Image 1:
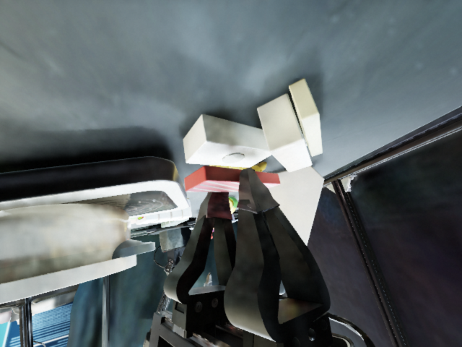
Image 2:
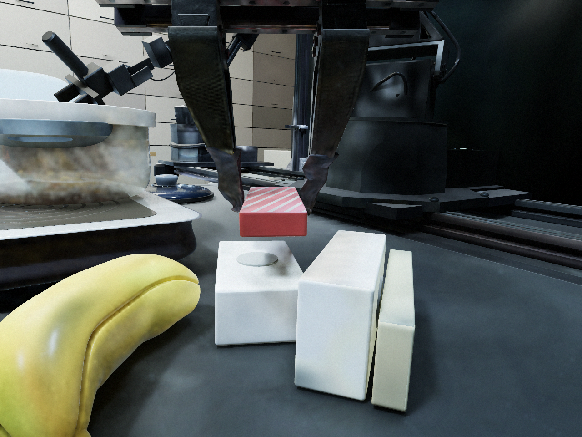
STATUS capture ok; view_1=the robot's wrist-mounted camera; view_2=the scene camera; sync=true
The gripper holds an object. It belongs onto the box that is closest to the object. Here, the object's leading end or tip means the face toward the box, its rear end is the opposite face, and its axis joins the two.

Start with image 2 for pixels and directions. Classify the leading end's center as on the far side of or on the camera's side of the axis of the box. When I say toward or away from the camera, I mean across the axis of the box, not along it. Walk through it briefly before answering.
Image 2: leading end at (273, 216), box at (258, 257)
Image 1: leading end at (237, 175), box at (233, 158)
Let g be the gap along the axis, d the offset away from image 2's camera, and s the offset to the right in image 2
s ≈ 6.6 mm
In image 2 it looks 19.0 mm out along the axis: 0.95 g + 0.3 d - 0.01 s = 19.0
In image 1 it looks -0.2 mm across the axis (right is positive): -0.69 d + 0.73 s = -0.2
Solving: g = 17.8 mm, d = 7.3 mm
Final answer: far side
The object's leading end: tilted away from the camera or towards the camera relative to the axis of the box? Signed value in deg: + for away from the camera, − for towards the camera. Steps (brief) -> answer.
If it were straight, the object would be seen about 79° from end-on
It's seen about 79° from end-on
Its rear end leans 79 - 79 = 0°
Final answer: 0
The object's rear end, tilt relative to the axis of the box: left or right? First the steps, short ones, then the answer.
Leading end at (273, 216)
10 mm back along its center line: (273, 195)
If it were straight, that would be at (273, 195)
The difference has a component of 0.7 px left
At about 2.19 px/mm, that's 0.7 / 2.19 = 0.3 mm
Its rear end leans asin(0.3 / 10) = 2° that way, so its leading end points right
Final answer: left
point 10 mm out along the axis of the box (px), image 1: (236, 170)
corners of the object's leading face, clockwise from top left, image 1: (183, 178), (204, 164), (278, 173), (256, 182)
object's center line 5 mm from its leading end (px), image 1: (238, 182)
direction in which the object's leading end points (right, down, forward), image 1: [-0.17, -0.94, 0.28]
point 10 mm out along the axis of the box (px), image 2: (258, 236)
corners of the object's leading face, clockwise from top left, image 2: (250, 203), (295, 203), (307, 236), (239, 237)
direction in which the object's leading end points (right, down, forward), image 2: [0.00, 0.98, 0.20]
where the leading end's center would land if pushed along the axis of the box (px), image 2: (272, 253)
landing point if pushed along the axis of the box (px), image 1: (232, 154)
